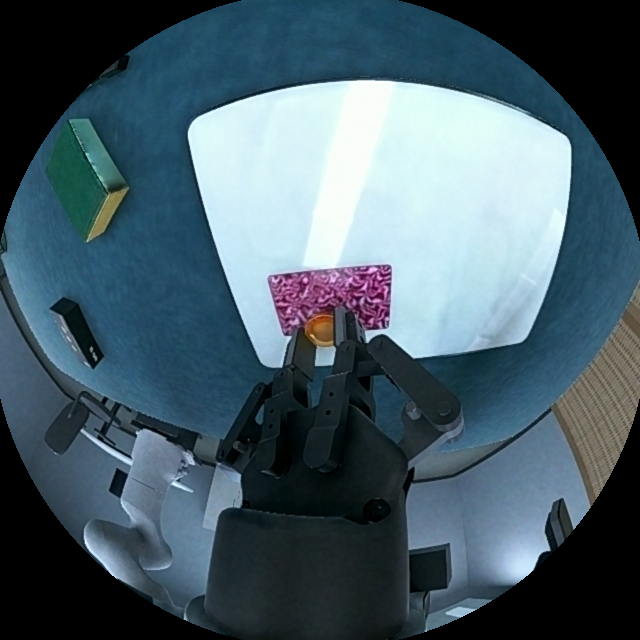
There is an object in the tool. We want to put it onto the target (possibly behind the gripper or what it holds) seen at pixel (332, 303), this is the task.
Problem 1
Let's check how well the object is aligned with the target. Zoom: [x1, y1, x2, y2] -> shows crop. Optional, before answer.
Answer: [230, 180, 440, 390]
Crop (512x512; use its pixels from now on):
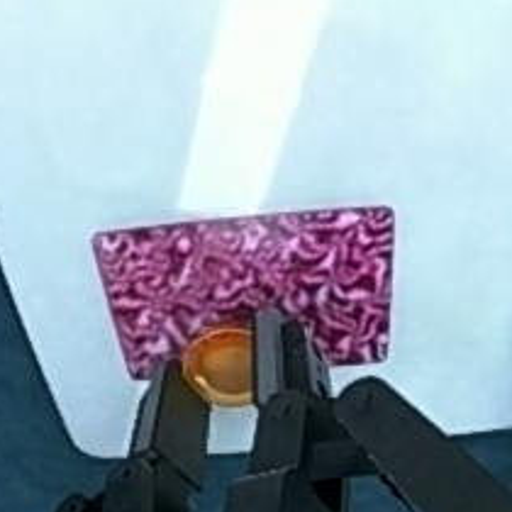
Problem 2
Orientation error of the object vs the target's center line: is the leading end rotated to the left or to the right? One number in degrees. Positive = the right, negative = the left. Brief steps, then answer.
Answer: Leading end at (233, 361)
10 mm back along its center line: (232, 384)
If it were straight, that would be at (232, 383)
The difference has a component of 0.2 px to the left
At about 3.47 px/mm, that's 0.2 / 3.47 = 0.1 mm
Its back end leans asin(0.1 / 10) = 1° that way, so its leading end points to the right
Final answer: 1
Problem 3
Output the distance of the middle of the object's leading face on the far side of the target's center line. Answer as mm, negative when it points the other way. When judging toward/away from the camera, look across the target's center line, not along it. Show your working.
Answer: Leading end at (233, 361), target at (249, 302)
Gap along the axis ≈ 11.3 mm
Pushed straight on, it lands at (234, 339)
Its miss has a component of 37.2 px further from the camera
Scale that way ≈ 2.63 px/mm
Offset = 37.2 / 2.63 = 14.1 mm
Final answer: 14.1
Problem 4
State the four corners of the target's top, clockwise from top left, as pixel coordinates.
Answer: (87, 234), (395, 205), (387, 363), (130, 382)
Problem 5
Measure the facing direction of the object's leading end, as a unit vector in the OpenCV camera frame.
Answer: [0.05, -0.62, 0.78]
